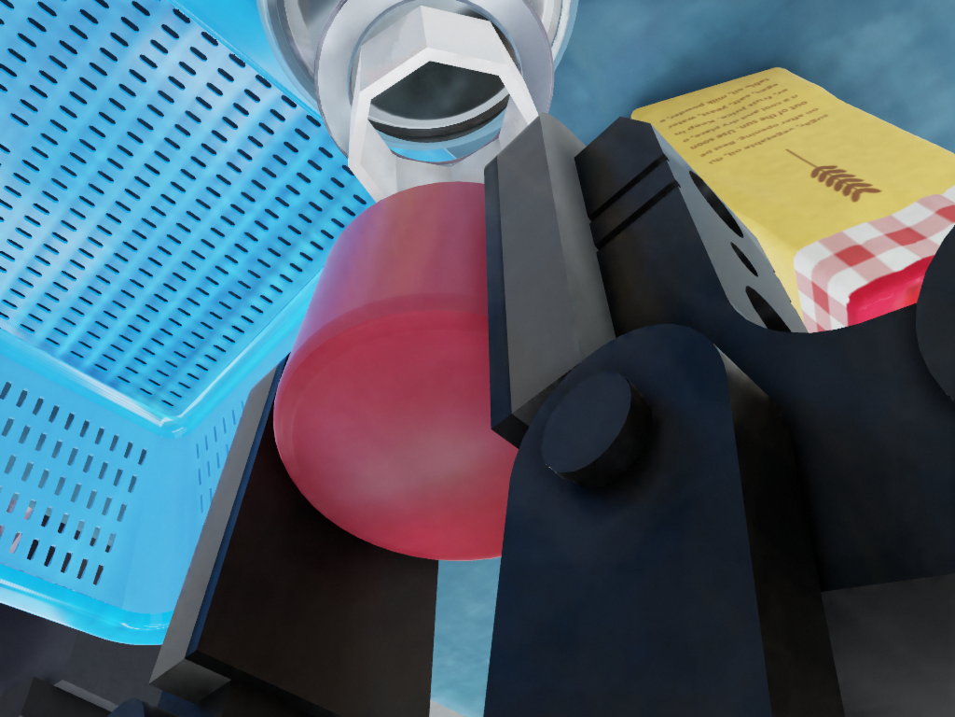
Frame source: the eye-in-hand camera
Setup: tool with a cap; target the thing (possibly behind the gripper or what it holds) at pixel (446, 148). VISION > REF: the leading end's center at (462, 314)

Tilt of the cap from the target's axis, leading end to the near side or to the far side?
far side
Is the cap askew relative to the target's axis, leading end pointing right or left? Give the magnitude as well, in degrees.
right, 9 degrees
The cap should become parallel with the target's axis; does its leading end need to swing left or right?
left
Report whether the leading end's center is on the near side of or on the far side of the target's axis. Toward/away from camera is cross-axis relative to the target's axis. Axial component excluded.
far side
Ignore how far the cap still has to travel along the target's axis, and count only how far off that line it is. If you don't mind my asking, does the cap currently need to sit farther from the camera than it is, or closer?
closer
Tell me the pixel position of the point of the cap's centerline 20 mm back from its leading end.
(446, 449)
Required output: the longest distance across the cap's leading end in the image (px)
288 px
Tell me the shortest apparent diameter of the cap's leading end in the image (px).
238 px
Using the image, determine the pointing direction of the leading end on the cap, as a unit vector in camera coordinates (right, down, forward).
[0.05, -0.61, 0.79]
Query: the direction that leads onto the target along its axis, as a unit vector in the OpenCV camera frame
[-0.10, -0.61, 0.78]
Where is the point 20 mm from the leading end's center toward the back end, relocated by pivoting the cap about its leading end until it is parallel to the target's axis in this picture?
(482, 450)
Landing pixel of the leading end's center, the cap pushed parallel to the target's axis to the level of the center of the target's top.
(445, 199)
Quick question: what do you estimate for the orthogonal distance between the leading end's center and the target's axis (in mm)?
7.0 mm
